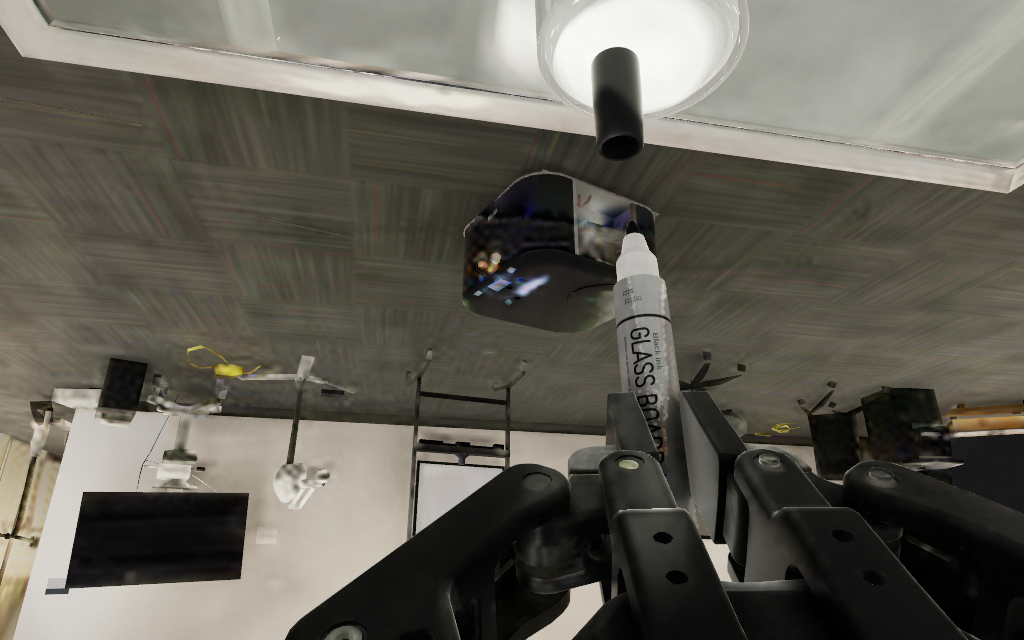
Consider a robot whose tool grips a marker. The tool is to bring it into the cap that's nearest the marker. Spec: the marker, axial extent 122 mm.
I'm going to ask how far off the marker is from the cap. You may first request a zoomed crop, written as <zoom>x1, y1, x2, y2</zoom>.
<zoom>500, 70, 780, 350</zoom>
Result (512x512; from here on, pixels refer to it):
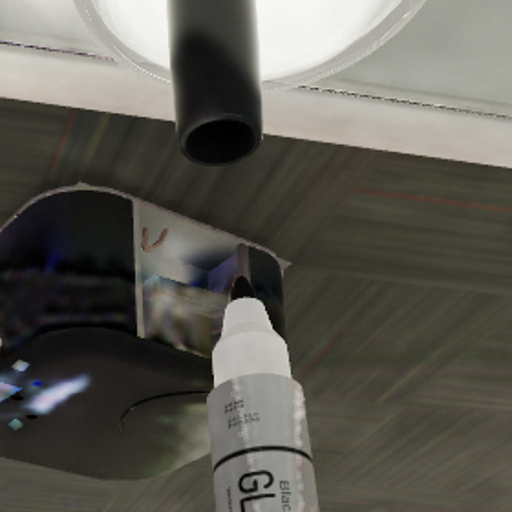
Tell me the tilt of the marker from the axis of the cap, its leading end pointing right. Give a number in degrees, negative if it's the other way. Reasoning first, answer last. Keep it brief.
Leading end at [240, 277]
30 mm back along its center line: [258, 428]
If it were straight, that would be at [252, 436]
The difference has a component of 5.7 px right
At about 6.25 px/mm, that's 5.7 / 6.25 = 0.9 mm
Its rear end leans asin(0.9 / 30) = 2° that way, so its leading end points left
=> -2
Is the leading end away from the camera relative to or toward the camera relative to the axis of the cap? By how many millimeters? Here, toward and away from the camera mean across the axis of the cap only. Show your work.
Leading end at [240, 277], cap at [220, 142]
Gap along the axis ≈ 34.6 mm
Pushed straight in, it lands at [228, 115]
Its miss has a component of 24.9 px toward the camera
Scale that way ≈ 3.34 px/mm
Offset = 24.9 / 3.34 = 7.5 mm
=> Toward, 7.5 mm
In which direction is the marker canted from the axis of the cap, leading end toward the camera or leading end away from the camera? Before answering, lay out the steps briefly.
If it were straight, the marker would be seen about 60° from end-on
It's seen about 55° from end-on
Its rear end leans 60 - 55 = 5° toward the camera, so its leading end points away from the camera
=> Away
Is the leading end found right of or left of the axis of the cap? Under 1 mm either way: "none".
Right
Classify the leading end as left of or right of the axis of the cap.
Right
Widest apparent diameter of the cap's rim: 71 px
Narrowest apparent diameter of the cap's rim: 43 px
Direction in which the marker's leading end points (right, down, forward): [-0.01, -0.89, 0.46]
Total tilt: 5°
